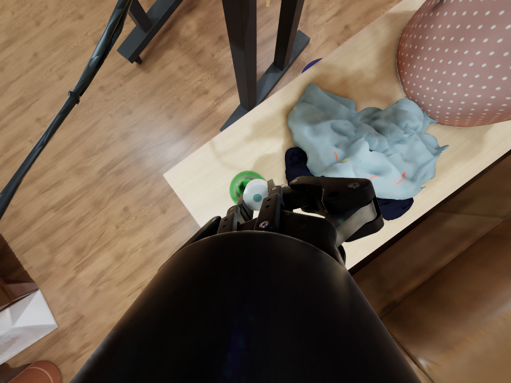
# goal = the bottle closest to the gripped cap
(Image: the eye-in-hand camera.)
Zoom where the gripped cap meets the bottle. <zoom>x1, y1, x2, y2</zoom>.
<zoom>200, 150, 300, 250</zoom>
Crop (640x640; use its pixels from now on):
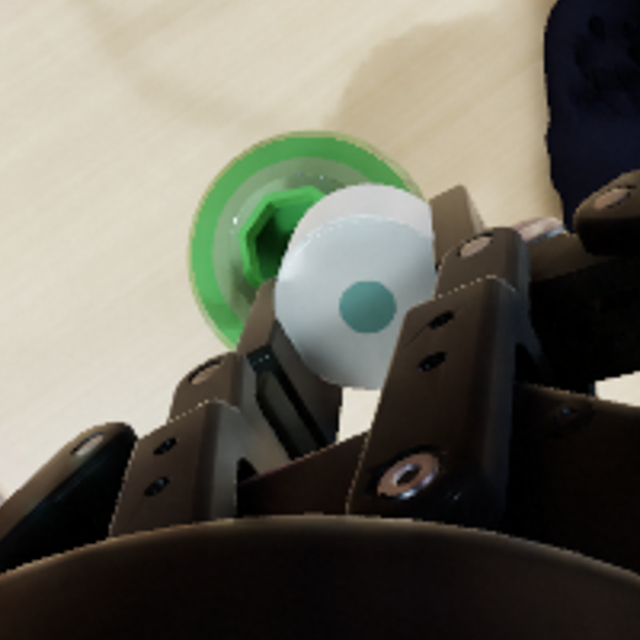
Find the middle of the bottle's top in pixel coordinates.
(298, 247)
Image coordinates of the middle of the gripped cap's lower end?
(371, 264)
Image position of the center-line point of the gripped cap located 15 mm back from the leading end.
(368, 294)
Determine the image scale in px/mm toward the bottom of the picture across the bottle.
5.1
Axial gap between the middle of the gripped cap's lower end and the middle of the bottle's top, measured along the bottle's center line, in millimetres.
Hard to tell when looking along the axis: roughly 2 to 21 mm. A look from the side would settle it.
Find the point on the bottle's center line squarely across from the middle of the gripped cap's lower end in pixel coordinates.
(292, 243)
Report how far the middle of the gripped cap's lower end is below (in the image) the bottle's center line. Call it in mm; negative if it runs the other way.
3.7
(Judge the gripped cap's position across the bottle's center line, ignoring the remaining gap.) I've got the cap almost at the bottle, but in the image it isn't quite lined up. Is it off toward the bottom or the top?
bottom
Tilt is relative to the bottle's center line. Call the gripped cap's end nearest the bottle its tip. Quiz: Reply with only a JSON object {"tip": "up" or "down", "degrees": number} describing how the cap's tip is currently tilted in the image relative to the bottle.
{"tip": "up", "degrees": 20}
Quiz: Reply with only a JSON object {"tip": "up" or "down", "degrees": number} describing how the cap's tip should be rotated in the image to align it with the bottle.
{"tip": "down", "degrees": 20}
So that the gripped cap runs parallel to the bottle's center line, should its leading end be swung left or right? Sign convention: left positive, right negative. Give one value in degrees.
3
